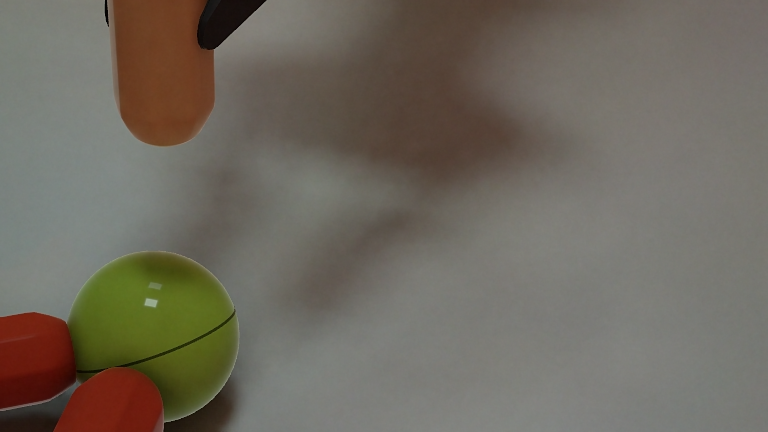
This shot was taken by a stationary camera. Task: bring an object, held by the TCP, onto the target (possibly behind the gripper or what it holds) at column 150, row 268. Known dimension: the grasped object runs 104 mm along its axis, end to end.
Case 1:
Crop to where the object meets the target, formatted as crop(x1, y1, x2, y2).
crop(0, 80, 320, 400)
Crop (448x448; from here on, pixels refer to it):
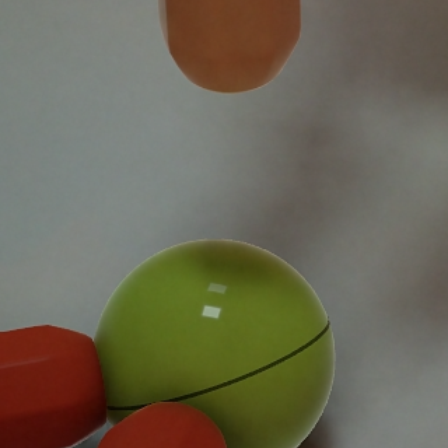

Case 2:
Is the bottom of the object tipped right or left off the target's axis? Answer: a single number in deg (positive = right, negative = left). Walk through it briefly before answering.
Bottom at (240, 232)
30 mm back along its center line: (231, 47)
If it were straight, that would be at (236, 49)
The difference has a component of 4.3 px left
At about 7.65 px/mm, that's 4.3 / 7.65 = 0.6 mm
Its tail end leans asin(0.6 / 30) = 1° that way, so its bottom points right
Answer: +1

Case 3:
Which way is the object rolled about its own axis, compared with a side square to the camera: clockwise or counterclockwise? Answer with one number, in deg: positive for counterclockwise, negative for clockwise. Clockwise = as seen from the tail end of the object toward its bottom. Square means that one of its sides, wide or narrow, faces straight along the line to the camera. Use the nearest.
+11

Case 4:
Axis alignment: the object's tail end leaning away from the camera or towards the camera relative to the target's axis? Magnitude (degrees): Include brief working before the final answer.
Bottom at (240, 232)
30 mm back along its center line: (231, 47)
If it were straight, that would be at (236, 49)
The difference has a component of 2.2 px away from the camera
At about 4.06 px/mm, that's 2.2 / 4.06 = 0.5 mm
Its tail end leans asin(0.5 / 30) = 1° that way, so its bottom points towards the camera
Answer: Away, 1°

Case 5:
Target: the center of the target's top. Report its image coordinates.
(211, 263)

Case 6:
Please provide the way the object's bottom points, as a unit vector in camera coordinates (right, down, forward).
[-0.03, 0.82, 0.57]

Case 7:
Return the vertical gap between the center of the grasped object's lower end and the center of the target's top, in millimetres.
5.1 mm

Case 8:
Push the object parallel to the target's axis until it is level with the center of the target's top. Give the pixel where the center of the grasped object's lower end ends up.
(241, 261)
